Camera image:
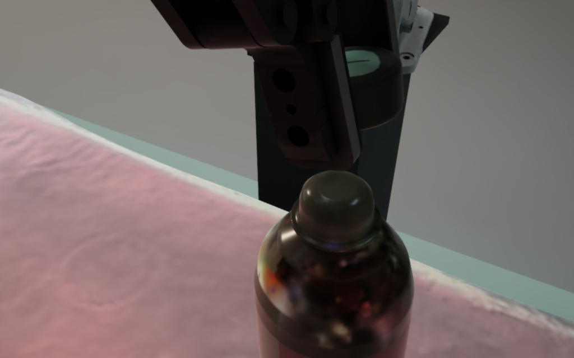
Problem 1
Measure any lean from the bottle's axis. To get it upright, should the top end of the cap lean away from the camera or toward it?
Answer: toward
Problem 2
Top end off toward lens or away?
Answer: away
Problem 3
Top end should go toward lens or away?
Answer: toward
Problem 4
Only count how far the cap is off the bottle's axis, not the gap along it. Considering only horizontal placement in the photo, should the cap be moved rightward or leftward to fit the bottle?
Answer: It should be moved leftward.
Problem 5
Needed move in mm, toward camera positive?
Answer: -2 mm
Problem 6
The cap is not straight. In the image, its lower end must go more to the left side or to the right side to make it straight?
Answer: left
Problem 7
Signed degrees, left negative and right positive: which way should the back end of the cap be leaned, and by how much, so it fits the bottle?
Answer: +8°
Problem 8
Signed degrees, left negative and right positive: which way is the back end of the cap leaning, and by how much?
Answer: -8°
